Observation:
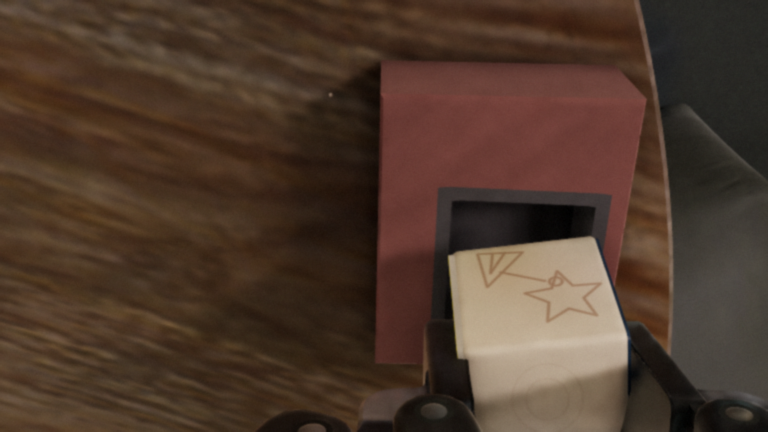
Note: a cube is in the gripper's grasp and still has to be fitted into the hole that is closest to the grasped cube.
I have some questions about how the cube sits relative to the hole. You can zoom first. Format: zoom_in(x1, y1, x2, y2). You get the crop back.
zoom_in(380, 130, 670, 420)
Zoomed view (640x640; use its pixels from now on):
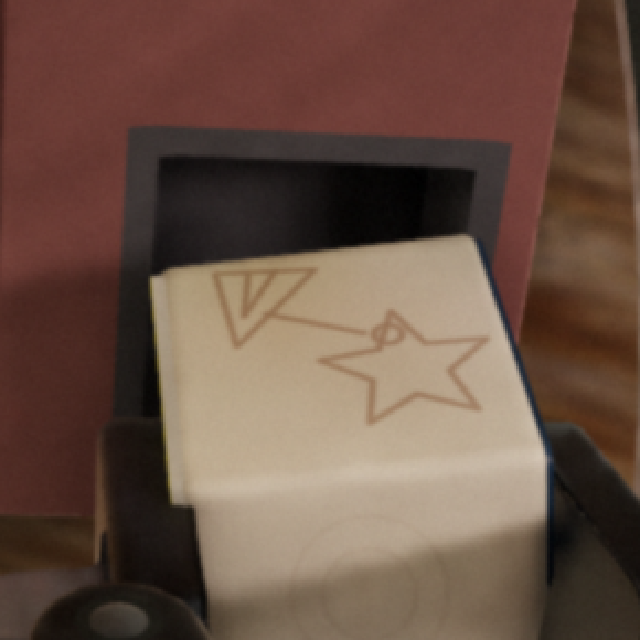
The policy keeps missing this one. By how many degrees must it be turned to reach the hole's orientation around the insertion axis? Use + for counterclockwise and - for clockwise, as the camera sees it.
-12°
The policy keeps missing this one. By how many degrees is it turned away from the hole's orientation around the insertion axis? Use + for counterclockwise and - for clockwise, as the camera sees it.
12°
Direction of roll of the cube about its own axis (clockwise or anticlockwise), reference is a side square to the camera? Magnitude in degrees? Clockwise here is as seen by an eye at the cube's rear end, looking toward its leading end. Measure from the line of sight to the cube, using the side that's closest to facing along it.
Clockwise, 3°
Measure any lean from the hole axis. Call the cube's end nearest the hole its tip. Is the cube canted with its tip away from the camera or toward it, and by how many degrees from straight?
Tip toward the camera, 10°
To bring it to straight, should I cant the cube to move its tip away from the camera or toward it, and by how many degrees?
Tip away from the camera, 10°
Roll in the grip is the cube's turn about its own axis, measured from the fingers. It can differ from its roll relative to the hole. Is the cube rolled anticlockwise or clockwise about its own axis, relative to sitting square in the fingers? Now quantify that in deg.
Anticlockwise, 11°
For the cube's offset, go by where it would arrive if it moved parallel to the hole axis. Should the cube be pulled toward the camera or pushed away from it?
pulled
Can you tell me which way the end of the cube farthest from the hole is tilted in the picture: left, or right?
Left
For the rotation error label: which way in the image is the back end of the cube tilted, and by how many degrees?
Left, 4°
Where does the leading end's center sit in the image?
(323, 361)
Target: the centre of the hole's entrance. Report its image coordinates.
(303, 297)
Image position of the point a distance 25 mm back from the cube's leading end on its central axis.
(361, 556)
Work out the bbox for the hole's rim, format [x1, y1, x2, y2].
[141, 155, 477, 429]
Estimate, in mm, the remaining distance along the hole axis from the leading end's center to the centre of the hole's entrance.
10 mm
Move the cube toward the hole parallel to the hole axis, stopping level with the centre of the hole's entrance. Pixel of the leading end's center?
(309, 310)
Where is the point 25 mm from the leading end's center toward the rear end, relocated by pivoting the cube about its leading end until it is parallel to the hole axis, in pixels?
(368, 514)
